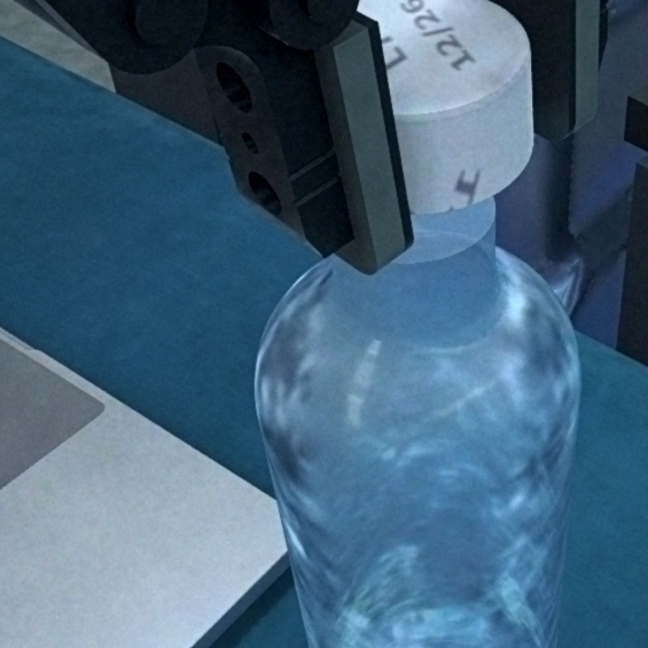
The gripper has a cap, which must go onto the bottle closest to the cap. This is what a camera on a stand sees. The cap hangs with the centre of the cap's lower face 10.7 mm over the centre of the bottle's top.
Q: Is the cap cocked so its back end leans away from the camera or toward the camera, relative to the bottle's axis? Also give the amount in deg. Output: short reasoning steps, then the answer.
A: Lower end at [425, 144]
10 mm back along its center line: [418, 88]
If it were straight, that would be at [422, 85]
The difference has a component of 2.1 px toward the camera
At about 3.73 px/mm, that's 2.1 / 3.73 = 0.6 mm
Its back end leans asin(0.6 / 10) = 3° that way, so its lower end points away from the camera
Final answer: 3° toward

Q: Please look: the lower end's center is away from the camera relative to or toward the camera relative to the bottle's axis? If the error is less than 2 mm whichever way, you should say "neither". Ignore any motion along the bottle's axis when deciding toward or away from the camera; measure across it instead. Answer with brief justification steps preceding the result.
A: Lower end at [425, 144], bottle at [411, 208]
Gap along the axis ≈ 10.7 mm
Pushed straight on, it lands at [428, 201]
Its miss has a component of 6.0 px away from the camera
Scale that way ≈ 3.95 px/mm
Offset = 6.0 / 3.95 = 1.5 mm
Final answer: neither
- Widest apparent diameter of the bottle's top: 169 px
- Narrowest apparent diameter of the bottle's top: 103 px
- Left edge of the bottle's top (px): [325, 212]
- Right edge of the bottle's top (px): [496, 204]
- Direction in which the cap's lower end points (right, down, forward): [0.01, 0.70, 0.72]
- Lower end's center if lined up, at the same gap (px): [407, 150]
